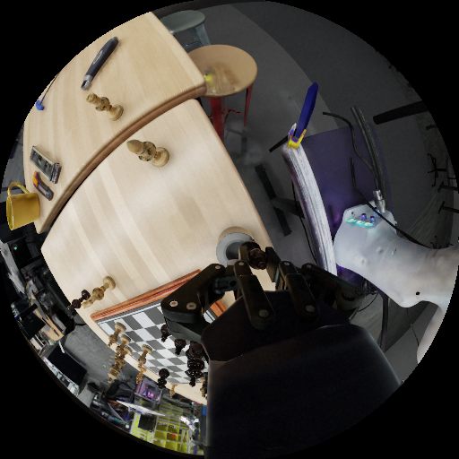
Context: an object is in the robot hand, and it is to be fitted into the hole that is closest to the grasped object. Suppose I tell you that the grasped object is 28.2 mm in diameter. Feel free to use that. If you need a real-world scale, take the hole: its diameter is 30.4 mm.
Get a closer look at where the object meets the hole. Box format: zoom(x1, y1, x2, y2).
zoom(200, 230, 300, 330)
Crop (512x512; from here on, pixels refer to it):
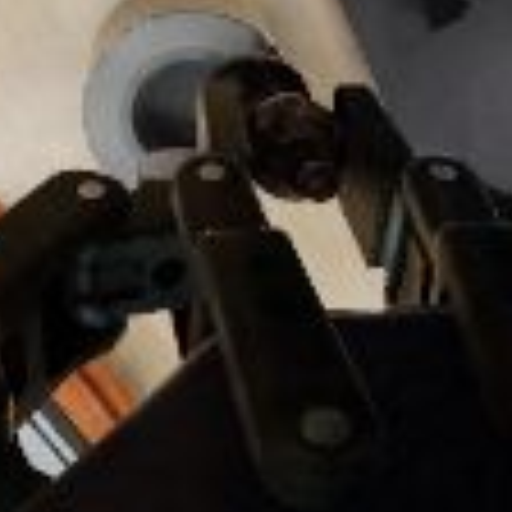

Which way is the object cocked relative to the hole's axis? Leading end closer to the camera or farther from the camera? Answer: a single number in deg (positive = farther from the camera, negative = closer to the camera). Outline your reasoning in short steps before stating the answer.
Leading end at (250, 108)
50 mm back along its center line: (298, 157)
If it were straight, that would be at (286, 205)
The difference has a component of 40.3 px closer to the camera
At about 4.58 px/mm, that's 40.3 / 4.58 = 8.8 mm
Its rear end leans asin(8.8 / 50) = 10° that way, so its leading end points farther from the camera
Answer: 10

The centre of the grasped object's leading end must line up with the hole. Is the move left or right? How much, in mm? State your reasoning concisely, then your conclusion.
Leading end at (250, 108), hole at (190, 116)
Gap along the axis ≈ 6.2 mm
Pushed straight in, it lands at (247, 99)
Its miss has a component of 59.8 px right
Scale that way ≈ 3.92 px/mm
Offset = 59.8 / 3.92 = 15.3 mm
Answer: Left, 15.3 mm

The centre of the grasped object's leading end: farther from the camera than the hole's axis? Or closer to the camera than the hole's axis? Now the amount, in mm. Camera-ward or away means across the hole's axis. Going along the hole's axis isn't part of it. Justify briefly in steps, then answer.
Leading end at (250, 108), hole at (190, 116)
Gap along the axis ≈ 6.2 mm
Pushed straight in, it lands at (247, 99)
Its miss has a component of 0.9 px closer to the camera
Scale that way ≈ 3.63 px/mm
Offset = 0.9 / 3.63 = 0.2 mm
Answer: Closer, 0.2 mm
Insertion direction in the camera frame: [-0.02, -0.25, 0.97]
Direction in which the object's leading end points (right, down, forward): [-0.06, -0.05, 1.00]
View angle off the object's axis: 15°
